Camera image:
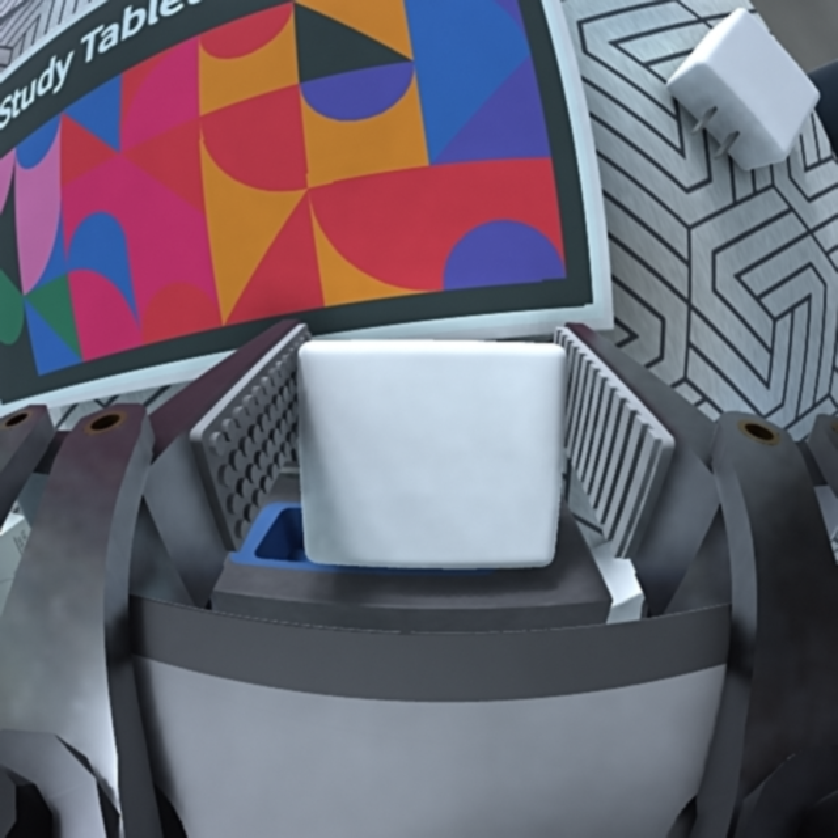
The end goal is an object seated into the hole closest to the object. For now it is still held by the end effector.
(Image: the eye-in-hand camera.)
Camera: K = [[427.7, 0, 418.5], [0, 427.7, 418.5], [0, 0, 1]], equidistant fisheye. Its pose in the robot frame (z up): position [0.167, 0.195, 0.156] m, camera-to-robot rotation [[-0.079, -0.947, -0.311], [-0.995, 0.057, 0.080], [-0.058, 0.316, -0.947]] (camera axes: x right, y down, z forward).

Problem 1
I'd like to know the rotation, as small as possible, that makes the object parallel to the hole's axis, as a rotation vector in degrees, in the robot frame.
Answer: [-1, -12, 1]

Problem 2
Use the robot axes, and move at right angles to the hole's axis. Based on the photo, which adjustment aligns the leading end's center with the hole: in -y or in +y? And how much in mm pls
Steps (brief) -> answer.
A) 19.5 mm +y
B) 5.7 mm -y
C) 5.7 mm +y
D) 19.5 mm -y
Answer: Move right ≈ -17.2 mm, along [-0.05, -0.99, -0.14]
Move away from the camera ≈ 17.6 mm, along [0.01, 0.14, -0.99]
y: -17.2 × -0.99 + 17.6 × 0.14 = 19.5 mm
=> A

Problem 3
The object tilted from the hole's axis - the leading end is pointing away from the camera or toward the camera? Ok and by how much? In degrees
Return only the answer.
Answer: Toward, 11°

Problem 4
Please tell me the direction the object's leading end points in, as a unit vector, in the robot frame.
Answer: [-0.98, 0.08, 0.20]

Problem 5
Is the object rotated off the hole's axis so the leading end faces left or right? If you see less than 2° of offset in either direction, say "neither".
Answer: Left

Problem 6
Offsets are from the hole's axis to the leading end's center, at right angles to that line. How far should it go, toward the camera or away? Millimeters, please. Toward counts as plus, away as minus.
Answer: -17.6 mm

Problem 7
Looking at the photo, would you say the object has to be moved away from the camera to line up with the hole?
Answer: Yes

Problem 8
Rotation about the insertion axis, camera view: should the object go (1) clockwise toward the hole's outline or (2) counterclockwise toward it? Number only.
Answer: 1

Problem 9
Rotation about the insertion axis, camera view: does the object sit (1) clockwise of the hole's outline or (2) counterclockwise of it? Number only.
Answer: 2

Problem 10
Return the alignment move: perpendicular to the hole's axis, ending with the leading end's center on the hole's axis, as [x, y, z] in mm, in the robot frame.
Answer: [1.0, 19.5, -14.9]

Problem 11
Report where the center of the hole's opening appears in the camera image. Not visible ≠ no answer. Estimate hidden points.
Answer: [364, 535]

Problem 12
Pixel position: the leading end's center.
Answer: [429, 549]

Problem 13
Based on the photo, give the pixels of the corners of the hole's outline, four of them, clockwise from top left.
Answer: [283, 507], [467, 510], [472, 567], [250, 557]

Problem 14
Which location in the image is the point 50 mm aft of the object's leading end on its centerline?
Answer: [432, 345]

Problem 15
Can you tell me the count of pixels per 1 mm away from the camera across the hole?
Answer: 1.9

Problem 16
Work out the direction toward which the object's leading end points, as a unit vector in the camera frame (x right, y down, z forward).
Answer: [-0.01, 0.99, 0.12]

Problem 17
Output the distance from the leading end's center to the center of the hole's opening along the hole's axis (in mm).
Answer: 6.1 mm

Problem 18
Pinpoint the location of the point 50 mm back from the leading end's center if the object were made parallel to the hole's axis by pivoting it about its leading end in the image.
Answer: [425, 347]

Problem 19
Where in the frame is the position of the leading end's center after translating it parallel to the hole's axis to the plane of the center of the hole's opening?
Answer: [429, 568]
